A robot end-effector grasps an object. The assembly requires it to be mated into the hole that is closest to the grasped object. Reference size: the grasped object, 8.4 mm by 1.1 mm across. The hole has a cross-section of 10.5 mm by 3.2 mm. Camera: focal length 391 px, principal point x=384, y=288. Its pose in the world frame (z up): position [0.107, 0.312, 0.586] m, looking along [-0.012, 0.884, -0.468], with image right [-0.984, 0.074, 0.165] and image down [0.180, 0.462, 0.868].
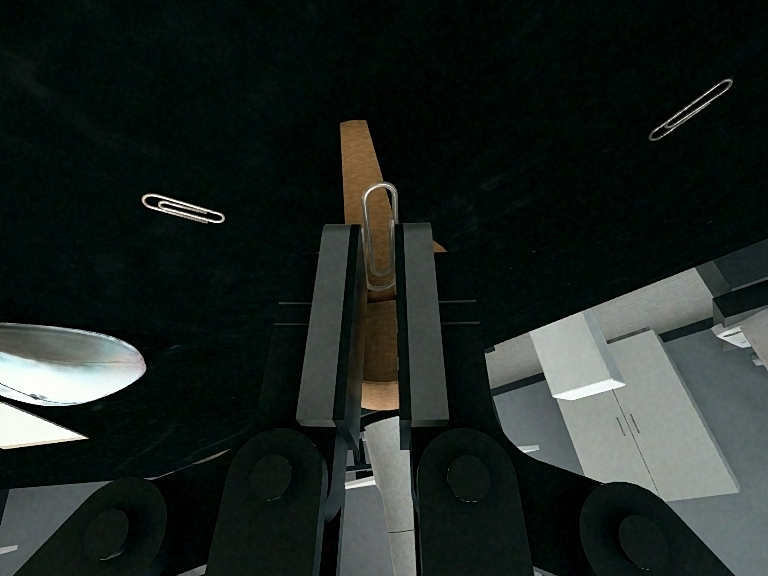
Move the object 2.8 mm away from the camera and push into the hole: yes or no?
No. Swing the object's rear end 12 degrees towards the camera, pivoting on its leading end. Roll it 7 degrees clockwise, as seen from its rear end. Then make that move, and guide it straight in.
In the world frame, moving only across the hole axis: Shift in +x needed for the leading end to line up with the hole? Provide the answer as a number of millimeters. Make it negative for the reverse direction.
-0.3
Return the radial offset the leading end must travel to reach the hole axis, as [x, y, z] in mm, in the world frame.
[-0.3, 0.0, -2.8]
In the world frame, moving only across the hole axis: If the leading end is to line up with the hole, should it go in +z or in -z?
-z
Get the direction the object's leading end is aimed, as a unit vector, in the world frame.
[0.07, 0.98, 0.21]
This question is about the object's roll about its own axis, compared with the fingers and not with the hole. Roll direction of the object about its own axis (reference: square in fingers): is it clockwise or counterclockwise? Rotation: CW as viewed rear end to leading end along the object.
Counterclockwise
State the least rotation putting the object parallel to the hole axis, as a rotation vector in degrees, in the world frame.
[-12, 1, 0]
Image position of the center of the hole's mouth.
x=382, y=295
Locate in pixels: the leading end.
x=382, y=289
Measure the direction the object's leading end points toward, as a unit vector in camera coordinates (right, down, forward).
[0.03, 0.64, 0.76]
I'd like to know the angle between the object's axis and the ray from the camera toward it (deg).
40 degrees
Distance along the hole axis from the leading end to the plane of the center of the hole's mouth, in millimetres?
8.5 mm
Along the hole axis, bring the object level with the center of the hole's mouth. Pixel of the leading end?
x=382, y=305
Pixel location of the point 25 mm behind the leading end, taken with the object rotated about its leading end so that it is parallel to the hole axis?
x=381, y=222
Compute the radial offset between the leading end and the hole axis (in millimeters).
2.8 mm
